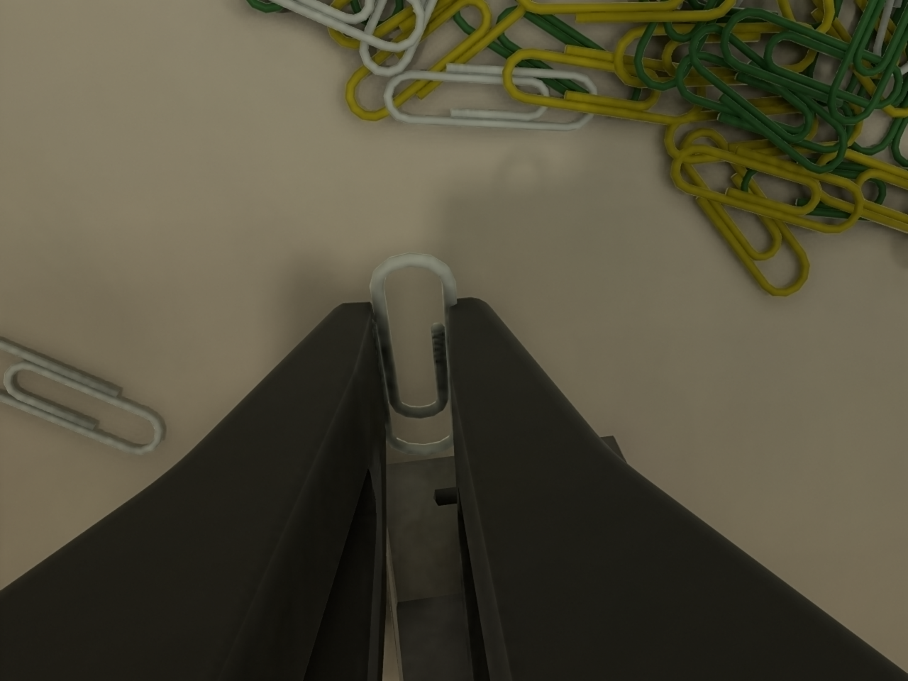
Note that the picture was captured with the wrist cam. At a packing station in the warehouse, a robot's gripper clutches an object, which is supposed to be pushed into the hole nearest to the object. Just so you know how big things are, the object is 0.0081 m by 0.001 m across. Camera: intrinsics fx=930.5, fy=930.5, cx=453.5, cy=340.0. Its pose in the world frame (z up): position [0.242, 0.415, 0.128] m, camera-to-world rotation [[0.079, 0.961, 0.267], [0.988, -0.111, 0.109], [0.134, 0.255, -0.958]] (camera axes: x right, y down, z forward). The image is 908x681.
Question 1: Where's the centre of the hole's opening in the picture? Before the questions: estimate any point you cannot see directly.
(478, 492)
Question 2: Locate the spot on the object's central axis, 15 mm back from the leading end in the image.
(414, 365)
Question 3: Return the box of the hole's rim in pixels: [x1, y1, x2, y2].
[433, 479, 522, 505]
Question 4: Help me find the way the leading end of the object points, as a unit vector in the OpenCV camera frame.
[0.04, 0.62, 0.79]
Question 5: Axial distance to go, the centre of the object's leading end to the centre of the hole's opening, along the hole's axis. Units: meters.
0.0060 m
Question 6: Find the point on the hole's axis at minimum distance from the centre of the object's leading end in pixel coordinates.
(477, 447)
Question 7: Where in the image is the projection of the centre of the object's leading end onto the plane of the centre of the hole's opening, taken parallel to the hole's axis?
(427, 497)
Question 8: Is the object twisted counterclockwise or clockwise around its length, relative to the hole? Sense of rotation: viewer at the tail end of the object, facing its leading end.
clockwise
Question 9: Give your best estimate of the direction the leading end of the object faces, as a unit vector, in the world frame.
[0.80, 0.05, -0.59]
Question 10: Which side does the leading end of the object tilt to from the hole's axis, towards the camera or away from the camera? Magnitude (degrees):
19° away
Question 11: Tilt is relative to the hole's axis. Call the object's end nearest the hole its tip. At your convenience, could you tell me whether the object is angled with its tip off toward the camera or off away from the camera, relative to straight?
Away
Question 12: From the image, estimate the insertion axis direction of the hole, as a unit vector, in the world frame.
[0.95, 0.00, -0.30]
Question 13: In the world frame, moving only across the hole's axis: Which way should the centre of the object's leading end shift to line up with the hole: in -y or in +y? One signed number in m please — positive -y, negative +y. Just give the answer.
-0.0054
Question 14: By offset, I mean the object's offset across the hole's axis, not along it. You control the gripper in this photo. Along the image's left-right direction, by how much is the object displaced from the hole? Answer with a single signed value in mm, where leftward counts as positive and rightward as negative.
+5.3 mm
